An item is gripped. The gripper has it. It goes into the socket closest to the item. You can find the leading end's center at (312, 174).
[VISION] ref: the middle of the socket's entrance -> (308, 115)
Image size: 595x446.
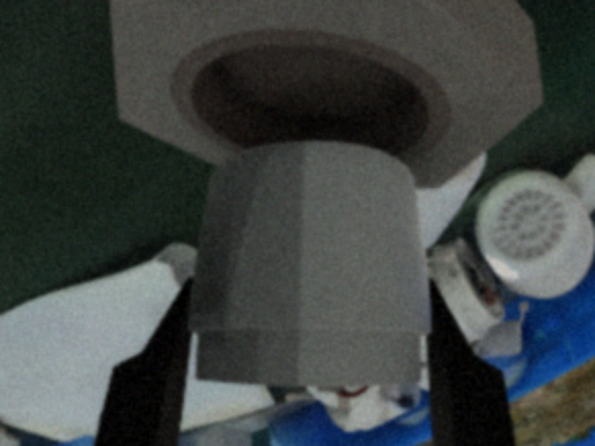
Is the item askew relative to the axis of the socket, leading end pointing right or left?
left

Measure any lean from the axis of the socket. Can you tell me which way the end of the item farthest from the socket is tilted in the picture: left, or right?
Right

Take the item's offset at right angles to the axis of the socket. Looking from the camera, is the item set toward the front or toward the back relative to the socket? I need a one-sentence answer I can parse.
It is set toward the back.

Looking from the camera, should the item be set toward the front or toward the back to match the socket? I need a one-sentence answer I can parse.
It should be set toward the front.

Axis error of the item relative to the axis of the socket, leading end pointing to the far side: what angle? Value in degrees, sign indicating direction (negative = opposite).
-3

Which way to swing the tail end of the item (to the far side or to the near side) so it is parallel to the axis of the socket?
near side

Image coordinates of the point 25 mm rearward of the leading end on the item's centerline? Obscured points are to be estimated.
(310, 265)

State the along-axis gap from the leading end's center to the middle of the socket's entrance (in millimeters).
5.6

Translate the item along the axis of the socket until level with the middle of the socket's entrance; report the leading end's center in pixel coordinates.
(314, 155)

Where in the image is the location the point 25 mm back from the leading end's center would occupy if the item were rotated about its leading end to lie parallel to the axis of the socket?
(299, 263)
